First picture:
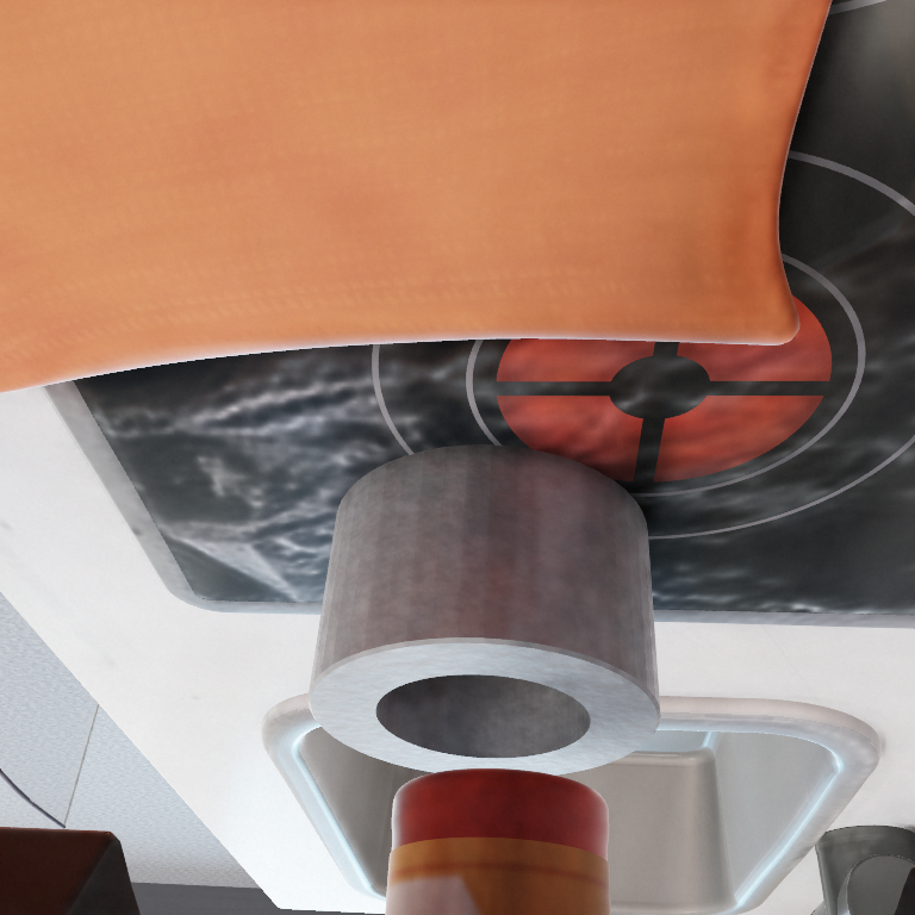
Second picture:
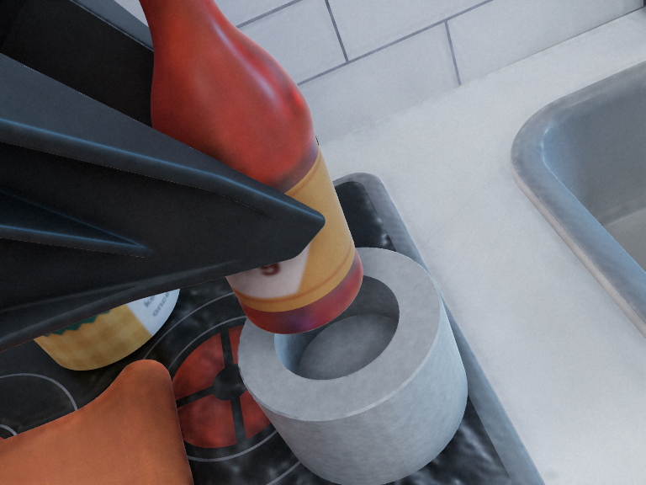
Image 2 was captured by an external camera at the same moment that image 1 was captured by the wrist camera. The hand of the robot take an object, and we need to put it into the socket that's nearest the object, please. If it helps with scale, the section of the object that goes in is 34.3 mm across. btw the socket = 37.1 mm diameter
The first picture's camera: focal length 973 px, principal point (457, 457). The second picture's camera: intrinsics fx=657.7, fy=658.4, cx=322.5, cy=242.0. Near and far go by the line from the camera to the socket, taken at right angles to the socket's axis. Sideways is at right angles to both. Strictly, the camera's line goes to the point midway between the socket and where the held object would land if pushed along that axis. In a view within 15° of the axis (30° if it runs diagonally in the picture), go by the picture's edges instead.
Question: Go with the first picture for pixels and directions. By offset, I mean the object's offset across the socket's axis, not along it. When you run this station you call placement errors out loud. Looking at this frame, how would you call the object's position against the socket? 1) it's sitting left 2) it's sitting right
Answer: 2

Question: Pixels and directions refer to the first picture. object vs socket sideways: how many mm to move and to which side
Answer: 3.5 mm, left

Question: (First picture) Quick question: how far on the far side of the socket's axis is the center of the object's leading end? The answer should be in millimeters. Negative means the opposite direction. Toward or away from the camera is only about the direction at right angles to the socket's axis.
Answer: -3.8

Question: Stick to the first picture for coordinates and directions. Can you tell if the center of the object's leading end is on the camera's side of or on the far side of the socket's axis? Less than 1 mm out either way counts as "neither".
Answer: Camera's side

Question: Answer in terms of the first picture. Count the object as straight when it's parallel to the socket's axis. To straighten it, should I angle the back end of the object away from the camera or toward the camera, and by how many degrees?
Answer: Toward the camera, 3 degrees
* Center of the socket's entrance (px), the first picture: (482, 720)
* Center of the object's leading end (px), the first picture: (500, 793)
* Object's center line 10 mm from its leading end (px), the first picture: (499, 859)
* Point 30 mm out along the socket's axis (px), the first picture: (474, 906)
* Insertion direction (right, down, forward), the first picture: [0.06, -0.80, 0.60]
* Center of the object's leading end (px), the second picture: (304, 288)
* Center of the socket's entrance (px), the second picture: (335, 323)
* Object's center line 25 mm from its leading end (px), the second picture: (274, 221)
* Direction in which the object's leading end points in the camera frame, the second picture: [0.28, 0.71, 0.64]
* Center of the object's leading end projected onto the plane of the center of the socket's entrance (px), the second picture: (320, 319)
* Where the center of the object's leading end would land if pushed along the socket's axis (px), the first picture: (503, 712)
